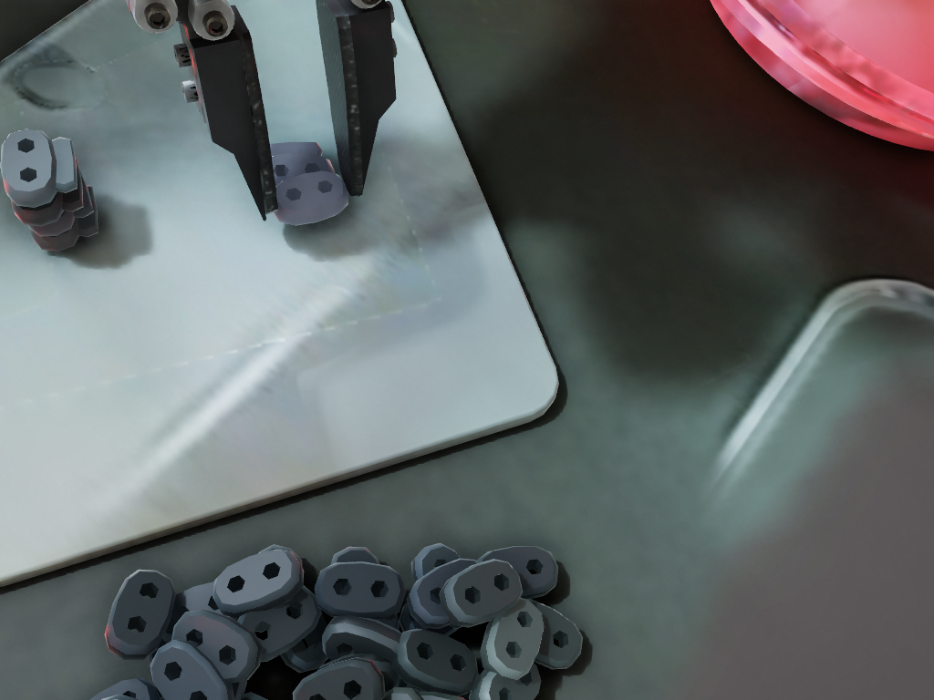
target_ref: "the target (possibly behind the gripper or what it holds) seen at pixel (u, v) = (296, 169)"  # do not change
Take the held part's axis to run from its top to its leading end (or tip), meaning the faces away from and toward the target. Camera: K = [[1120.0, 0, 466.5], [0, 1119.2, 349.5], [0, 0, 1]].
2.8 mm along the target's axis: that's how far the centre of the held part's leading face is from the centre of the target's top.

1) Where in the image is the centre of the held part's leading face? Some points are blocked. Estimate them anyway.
(309, 205)
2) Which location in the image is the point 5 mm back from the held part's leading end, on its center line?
(309, 195)
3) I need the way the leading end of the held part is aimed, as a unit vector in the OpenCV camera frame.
[-0.11, 0.47, 0.87]
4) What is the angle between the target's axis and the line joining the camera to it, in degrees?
33.3°
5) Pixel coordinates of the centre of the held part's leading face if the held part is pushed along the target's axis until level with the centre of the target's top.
(309, 210)
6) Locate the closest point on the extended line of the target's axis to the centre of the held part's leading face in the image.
(296, 164)
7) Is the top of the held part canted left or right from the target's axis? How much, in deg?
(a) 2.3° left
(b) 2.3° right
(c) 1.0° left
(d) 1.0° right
a
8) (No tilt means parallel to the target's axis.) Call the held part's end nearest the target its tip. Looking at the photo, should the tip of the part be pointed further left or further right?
It should be pointed further left.
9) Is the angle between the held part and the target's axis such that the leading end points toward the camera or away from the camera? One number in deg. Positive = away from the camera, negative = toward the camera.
-4.0
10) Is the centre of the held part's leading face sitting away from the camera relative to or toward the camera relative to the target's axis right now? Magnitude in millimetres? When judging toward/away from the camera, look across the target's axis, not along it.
toward, 13.7 mm
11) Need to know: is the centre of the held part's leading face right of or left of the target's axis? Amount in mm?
right, 4.1 mm
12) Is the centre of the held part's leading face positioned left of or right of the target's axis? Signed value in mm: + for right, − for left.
4.1
